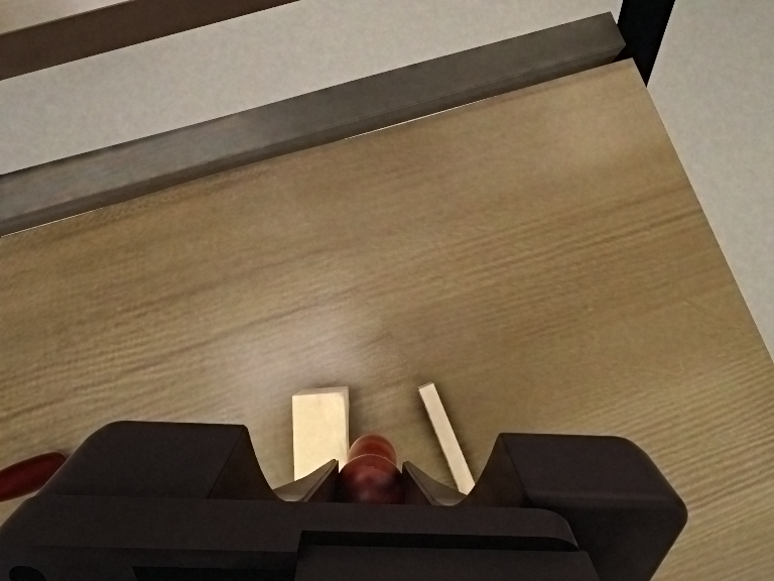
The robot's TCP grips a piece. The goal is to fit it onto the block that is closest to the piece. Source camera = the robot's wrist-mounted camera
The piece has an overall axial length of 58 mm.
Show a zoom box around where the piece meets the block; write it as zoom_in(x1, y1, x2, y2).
zoom_in(240, 300, 500, 560)
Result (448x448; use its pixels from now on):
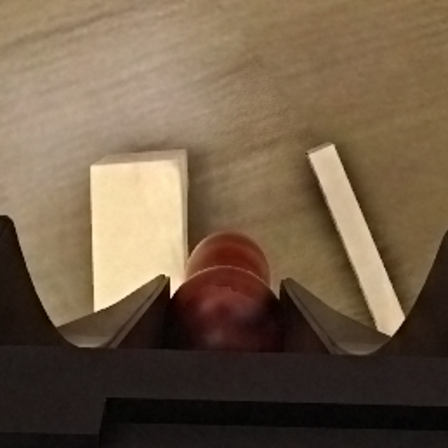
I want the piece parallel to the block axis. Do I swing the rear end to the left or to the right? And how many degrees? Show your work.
Leading end at [228, 273]
50 mm back along its center line: [223, 339]
If it were straight, that would be at [226, 344]
The difference has a component of 3.8 px to the left
At about 4.69 px/mm, that's 3.8 / 4.69 = 0.8 mm
Its rear end leans asin(0.8 / 50) = 1° that way, so its leading end points to the right
Answer: 1° right
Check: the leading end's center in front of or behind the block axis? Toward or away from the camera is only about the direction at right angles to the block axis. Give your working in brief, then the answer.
Leading end at [228, 273], block at [138, 263]
Gap along the axis ≈ 15.6 mm
Pushed straight on, it lands at [229, 258]
Its miss has a component of 29.0 px toward the viewer
Scale that way ≈ 3.36 px/mm
Offset = 29.0 / 3.36 = 8.6 mm
Answer: In front
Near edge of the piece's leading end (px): [239, 231]
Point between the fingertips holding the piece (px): [220, 291]
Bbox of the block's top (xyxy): [89, 158, 190, 372]
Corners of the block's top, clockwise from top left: [89, 165], [180, 158], [190, 365], [94, 372]
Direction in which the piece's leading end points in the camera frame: [-0.02, 0.16, 0.99]
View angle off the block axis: 17°
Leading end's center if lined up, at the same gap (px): [130, 278]
